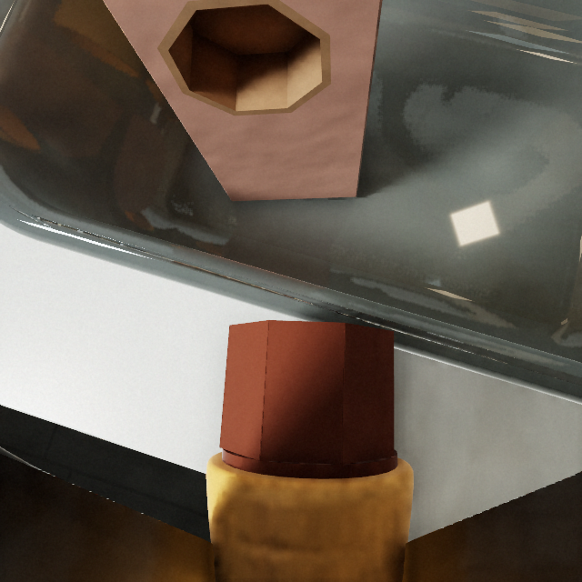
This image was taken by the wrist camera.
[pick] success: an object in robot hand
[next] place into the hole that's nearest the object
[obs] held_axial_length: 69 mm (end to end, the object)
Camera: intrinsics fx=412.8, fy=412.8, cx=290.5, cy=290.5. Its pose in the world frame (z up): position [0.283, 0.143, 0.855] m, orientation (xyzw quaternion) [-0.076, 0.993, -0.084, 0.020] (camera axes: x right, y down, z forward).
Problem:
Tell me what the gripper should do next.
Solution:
Swing the object's tail end 2.1° away from the camera, pivoting on its leading end. Move the object 1.35 cm left and 0.11 cm away from the camera. Then slide it straight in.

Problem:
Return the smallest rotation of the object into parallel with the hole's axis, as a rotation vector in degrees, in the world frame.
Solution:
[-2, 0, 1]

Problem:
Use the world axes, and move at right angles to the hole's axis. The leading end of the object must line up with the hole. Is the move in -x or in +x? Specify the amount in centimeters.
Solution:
+x, 1.34 cm

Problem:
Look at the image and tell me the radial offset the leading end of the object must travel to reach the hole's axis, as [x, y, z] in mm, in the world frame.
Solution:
[13.4, 2.0, -0.3]

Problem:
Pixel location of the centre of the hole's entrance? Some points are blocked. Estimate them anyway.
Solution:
x=249, y=67

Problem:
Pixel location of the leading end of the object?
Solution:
x=311, y=329

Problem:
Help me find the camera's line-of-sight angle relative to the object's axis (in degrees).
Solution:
83.3°

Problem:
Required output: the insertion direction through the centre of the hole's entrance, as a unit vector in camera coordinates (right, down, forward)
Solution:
[0.01, -0.99, 0.17]

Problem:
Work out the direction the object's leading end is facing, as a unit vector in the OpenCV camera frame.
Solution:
[0.02, -0.98, 0.21]

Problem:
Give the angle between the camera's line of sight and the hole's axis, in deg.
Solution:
51.9°

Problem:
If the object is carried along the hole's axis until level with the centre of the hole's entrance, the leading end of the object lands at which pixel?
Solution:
x=311, y=65

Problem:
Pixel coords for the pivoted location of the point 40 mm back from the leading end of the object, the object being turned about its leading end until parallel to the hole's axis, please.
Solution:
x=312, y=556
